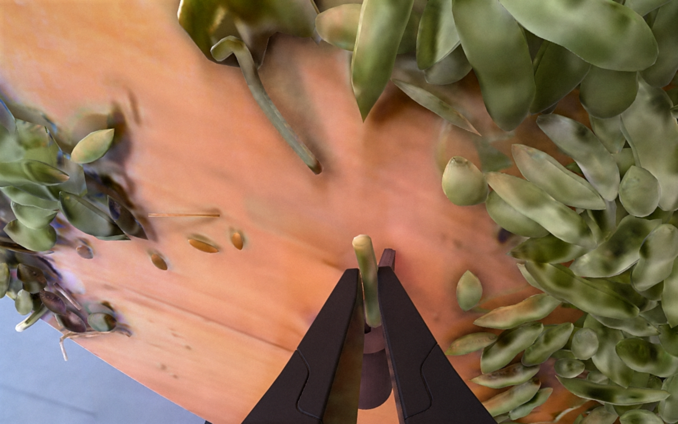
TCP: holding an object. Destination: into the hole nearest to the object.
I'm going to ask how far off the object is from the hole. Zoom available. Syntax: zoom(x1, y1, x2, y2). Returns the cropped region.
zoom(290, 250, 440, 400)
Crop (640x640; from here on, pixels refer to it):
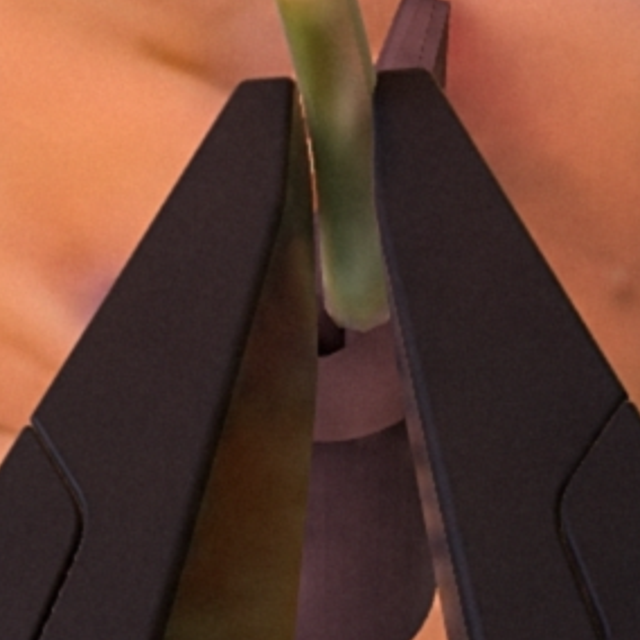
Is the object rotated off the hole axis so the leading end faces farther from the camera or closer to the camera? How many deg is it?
1° farther
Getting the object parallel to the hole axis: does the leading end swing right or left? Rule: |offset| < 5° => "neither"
left
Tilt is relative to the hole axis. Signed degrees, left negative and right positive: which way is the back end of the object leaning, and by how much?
-7°
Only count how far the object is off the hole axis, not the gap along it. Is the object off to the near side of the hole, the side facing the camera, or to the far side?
near
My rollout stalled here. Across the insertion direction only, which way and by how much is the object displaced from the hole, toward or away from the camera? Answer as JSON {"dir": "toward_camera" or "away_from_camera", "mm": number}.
{"dir": "toward_camera", "mm": 3}
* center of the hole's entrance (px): [316, 325]
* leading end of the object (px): [360, 305]
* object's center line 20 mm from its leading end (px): [331, 117]
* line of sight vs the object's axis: 40°
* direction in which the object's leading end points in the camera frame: [0.15, 0.82, 0.55]
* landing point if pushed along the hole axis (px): [359, 360]
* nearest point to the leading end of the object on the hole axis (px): [316, 270]
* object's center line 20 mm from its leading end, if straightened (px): [364, 114]
